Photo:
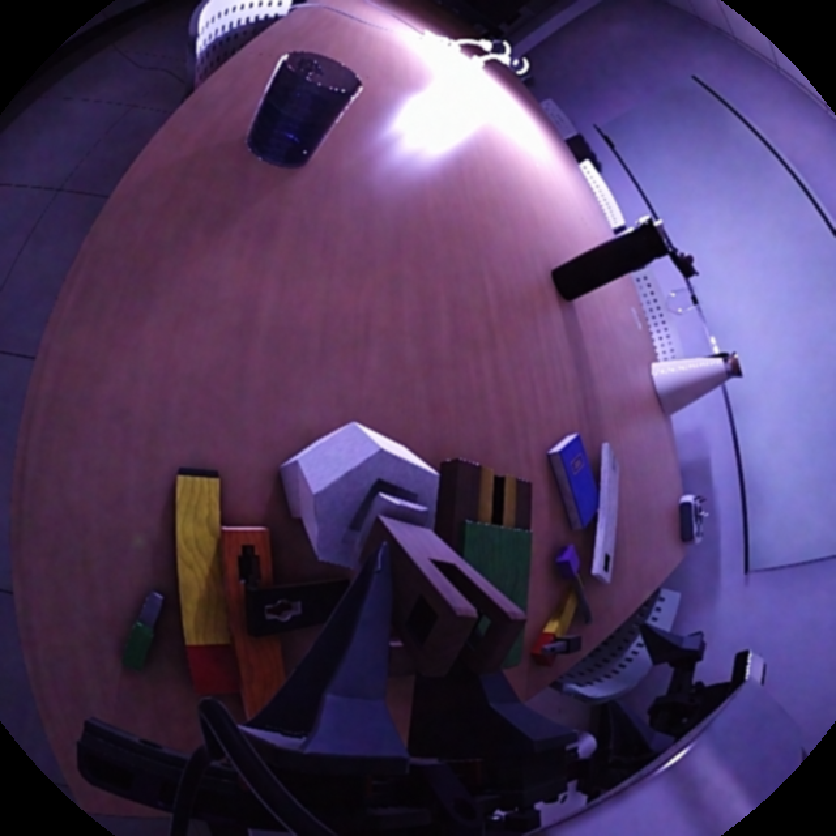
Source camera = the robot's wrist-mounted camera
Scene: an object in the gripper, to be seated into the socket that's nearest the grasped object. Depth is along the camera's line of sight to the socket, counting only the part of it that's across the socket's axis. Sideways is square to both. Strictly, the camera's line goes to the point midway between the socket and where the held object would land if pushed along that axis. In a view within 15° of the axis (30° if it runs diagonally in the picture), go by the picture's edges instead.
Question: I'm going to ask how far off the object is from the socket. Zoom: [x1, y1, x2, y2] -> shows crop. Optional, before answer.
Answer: [230, 400, 540, 710]
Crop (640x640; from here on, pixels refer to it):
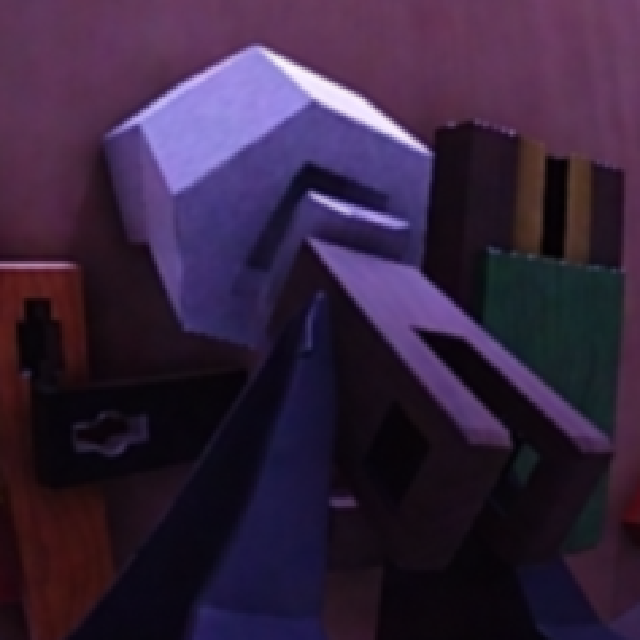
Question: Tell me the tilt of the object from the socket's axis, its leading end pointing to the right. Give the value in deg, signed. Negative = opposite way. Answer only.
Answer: 0
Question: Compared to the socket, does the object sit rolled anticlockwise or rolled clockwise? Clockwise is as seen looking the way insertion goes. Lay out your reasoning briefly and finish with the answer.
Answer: Across its leading end, its midline runs from (296, 349) to (357, 205)
Matched to the socket, that would run from (289, 347) to (363, 208)
So it's rolled about 5° anticlockwise
Answer: Anticlockwise
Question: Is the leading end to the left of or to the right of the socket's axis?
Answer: Left
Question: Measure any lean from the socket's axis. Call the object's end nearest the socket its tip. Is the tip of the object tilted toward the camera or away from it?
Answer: away
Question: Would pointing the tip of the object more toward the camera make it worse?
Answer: No
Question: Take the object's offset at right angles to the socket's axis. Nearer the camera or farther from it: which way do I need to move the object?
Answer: Farther from it.
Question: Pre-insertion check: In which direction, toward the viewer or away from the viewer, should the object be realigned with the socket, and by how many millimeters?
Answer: Away from the viewer, 3.2 mm
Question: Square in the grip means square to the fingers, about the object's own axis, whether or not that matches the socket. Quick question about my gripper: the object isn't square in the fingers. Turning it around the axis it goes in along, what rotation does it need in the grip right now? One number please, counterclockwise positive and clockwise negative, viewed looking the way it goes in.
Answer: -5°
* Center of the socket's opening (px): (310, 244)
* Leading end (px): (325, 279)
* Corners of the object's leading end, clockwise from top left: (302, 187), (408, 221), (347, 360), (242, 336)
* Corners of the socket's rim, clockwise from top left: (303, 160), (392, 196), (318, 317), (226, 293)
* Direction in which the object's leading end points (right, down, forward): [-0.37, -0.10, 0.92]
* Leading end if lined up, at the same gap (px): (340, 282)
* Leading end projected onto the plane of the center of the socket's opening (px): (297, 241)
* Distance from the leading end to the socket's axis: 3.8 mm
